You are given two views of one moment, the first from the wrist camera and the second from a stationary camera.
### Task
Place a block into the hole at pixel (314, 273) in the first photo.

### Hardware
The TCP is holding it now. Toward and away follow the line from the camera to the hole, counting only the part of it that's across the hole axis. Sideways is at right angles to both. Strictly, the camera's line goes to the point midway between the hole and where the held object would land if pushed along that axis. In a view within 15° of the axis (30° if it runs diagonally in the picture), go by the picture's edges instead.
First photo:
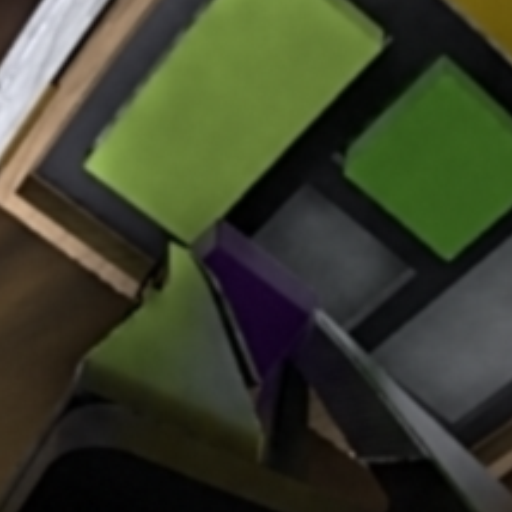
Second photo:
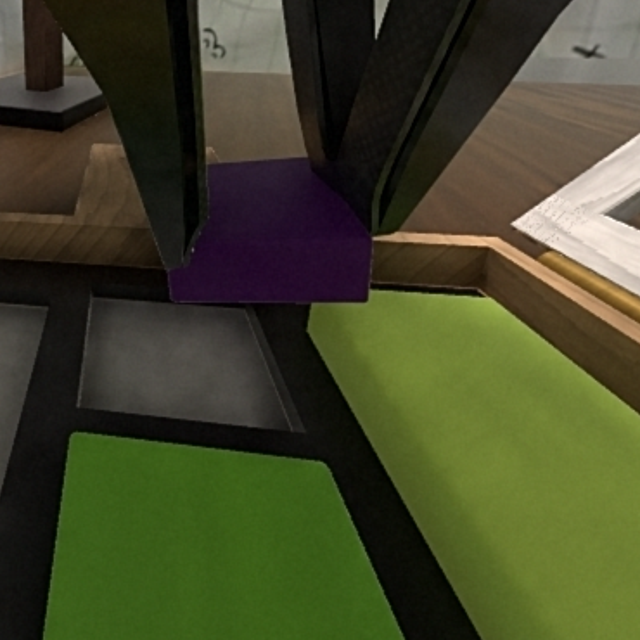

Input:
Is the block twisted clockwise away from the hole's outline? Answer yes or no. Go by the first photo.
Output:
Yes
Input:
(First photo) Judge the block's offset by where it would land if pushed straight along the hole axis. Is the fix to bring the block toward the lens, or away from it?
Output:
Toward the lens, 3.7 mm.
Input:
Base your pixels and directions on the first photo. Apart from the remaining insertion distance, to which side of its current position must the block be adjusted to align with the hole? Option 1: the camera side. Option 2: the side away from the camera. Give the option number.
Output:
1
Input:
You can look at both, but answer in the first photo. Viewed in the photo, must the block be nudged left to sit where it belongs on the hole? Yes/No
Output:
No
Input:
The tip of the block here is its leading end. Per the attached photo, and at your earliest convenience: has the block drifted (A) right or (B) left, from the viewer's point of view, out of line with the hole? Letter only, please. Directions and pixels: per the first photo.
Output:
B
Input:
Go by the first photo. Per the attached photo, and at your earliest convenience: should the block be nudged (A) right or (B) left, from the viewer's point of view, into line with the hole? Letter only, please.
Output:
A
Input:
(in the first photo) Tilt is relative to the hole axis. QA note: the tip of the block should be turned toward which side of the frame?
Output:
Right
